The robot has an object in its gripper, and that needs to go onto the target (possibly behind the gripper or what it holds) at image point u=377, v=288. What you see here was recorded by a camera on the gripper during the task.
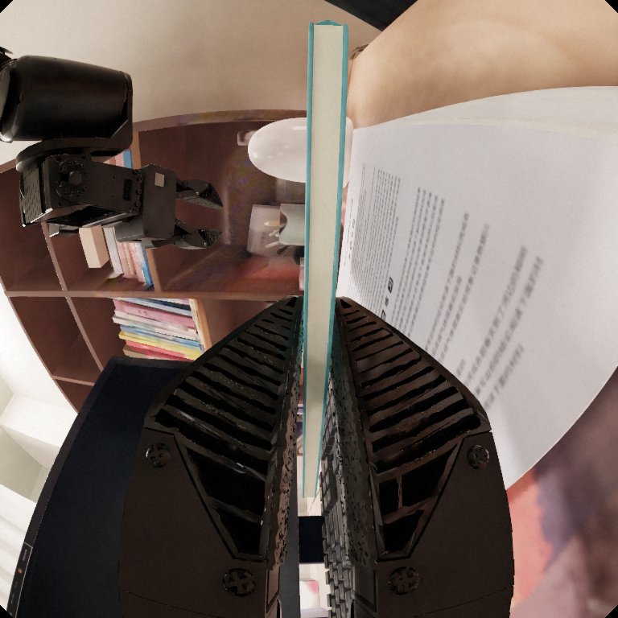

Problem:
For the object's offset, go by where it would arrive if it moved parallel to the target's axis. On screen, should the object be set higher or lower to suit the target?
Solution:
lower
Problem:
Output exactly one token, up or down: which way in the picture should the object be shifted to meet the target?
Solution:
down
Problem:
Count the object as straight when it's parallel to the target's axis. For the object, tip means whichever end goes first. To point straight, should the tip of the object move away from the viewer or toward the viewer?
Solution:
away
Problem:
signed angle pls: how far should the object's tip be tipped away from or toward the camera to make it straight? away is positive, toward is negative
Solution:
+3°
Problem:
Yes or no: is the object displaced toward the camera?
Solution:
Yes
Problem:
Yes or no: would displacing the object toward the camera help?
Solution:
No
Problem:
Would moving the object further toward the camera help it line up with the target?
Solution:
No
